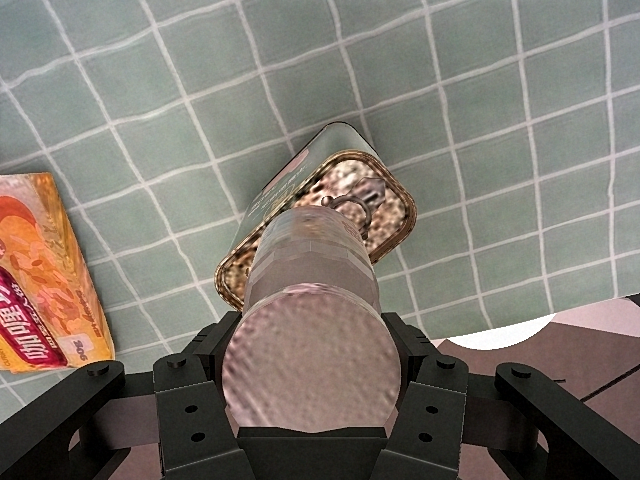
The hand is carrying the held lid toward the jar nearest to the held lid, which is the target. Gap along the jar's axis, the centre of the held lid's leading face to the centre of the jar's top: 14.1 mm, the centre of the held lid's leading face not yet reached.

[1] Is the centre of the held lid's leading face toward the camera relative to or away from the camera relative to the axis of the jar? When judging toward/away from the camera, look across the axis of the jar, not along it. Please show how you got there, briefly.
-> Leading end at [311, 363], jar at [311, 313]
Gap along the axis ≈ 14.1 mm
Pushed straight on, it lands at [311, 335]
Its miss has a component of 22.1 px away from the camera
Scale that way ≈ 2.29 px/mm
Offset = 22.1 / 2.29 = 9.7 mm
Answer: away
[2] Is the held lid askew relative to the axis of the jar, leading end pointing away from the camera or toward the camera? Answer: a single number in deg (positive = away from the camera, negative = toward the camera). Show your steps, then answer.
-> Leading end at [311, 363]
10 mm back along its center line: [311, 378]
If it were straight, that would be at [312, 386]
The difference has a component of 6.8 px toward the camera
At about 2.47 px/mm, that's 6.8 / 2.47 = 2.8 mm
Its back end leans asin(2.8 / 10) = 16° that way, so its leading end points away from the camera
Answer: 16
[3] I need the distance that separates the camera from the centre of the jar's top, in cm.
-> 14.3 cm
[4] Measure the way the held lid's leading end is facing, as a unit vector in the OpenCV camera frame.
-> [-0.02, -0.16, 0.99]
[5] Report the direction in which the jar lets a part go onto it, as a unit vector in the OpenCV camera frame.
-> [-0.02, -0.43, 0.90]
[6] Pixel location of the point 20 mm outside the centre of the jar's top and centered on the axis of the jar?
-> [312, 352]
